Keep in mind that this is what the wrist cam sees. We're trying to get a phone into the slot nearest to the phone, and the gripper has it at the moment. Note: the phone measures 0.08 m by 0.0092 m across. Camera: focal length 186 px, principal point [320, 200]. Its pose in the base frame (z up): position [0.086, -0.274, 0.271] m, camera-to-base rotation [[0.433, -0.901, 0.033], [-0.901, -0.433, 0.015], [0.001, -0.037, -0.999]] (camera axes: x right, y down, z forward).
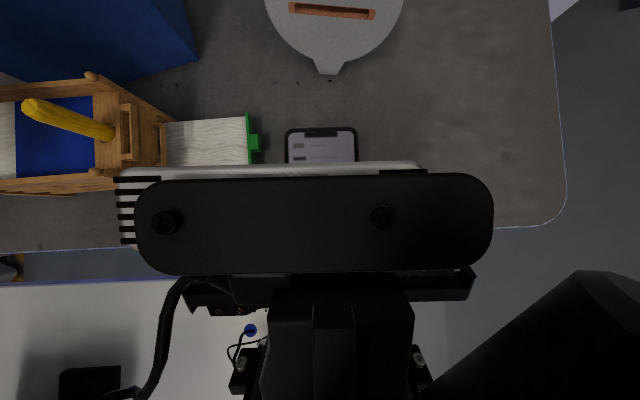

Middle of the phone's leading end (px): [320, 128]
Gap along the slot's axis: 127.4 mm
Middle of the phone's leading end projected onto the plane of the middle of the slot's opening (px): [331, 15]
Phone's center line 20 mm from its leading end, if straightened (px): [319, 146]
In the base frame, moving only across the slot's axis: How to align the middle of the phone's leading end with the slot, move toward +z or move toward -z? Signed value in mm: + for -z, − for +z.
-4.6
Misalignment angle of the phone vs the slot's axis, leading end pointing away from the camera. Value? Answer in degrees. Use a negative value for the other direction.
1
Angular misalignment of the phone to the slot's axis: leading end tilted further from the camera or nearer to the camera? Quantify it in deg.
1° further
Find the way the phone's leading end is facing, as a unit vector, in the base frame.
[0.89, 0.46, -0.02]
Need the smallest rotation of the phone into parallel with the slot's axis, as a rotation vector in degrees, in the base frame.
[0, -1, -7]
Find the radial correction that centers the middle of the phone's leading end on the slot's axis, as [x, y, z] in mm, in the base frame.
[0.1, -0.3, 4.6]
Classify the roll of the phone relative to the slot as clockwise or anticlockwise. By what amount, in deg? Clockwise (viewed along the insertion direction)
1° anticlockwise
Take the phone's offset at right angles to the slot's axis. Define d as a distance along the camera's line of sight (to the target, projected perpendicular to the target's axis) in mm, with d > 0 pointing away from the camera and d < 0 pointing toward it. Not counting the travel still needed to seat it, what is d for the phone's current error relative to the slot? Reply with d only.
4.6
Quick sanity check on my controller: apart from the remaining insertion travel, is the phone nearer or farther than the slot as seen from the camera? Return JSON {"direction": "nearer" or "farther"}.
{"direction": "farther"}
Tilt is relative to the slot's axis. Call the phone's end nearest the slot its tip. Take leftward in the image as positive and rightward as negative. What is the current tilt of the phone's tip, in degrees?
7°
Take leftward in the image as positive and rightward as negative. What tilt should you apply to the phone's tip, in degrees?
-7°
